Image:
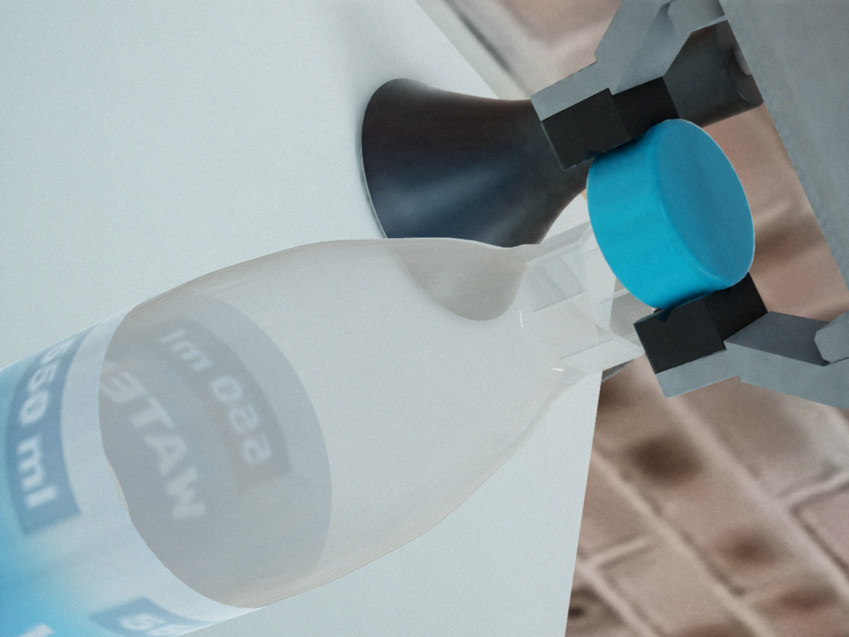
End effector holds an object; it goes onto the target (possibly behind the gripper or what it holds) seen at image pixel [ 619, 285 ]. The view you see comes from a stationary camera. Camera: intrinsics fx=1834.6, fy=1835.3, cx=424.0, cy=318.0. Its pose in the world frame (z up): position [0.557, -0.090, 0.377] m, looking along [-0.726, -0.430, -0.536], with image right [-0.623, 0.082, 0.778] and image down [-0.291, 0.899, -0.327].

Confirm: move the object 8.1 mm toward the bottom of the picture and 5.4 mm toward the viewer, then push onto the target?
Not yet. Tilt the object's back end 5° away from the viewer, pivoting on its leading end. Then make that move, and guide it straight on.

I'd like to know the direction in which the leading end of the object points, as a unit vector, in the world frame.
[-0.07, -0.04, -1.00]

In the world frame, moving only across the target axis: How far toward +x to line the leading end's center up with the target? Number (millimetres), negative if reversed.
0.7

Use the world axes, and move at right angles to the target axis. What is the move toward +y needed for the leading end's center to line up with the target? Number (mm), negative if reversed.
9.7

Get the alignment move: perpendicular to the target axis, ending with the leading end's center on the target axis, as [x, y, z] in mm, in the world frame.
[0.7, 9.7, 0.0]
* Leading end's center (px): (637, 228)
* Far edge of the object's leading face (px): (676, 213)
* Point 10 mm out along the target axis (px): (667, 266)
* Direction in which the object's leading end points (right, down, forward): [-0.73, 0.31, 0.60]
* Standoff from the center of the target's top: 5.0 mm
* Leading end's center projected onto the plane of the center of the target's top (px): (614, 238)
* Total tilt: 5°
